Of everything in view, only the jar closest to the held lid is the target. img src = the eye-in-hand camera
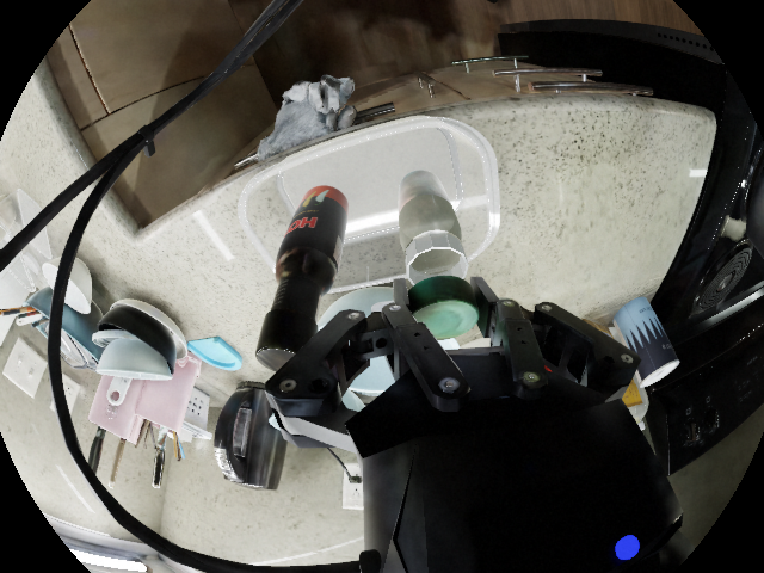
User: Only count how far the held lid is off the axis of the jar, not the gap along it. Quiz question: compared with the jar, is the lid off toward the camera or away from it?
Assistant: Away from it

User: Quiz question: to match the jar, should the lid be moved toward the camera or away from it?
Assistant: Toward it

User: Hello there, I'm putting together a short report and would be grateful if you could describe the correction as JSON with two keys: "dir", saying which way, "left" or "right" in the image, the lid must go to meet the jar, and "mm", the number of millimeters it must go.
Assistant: {"dir": "right", "mm": 2.0}
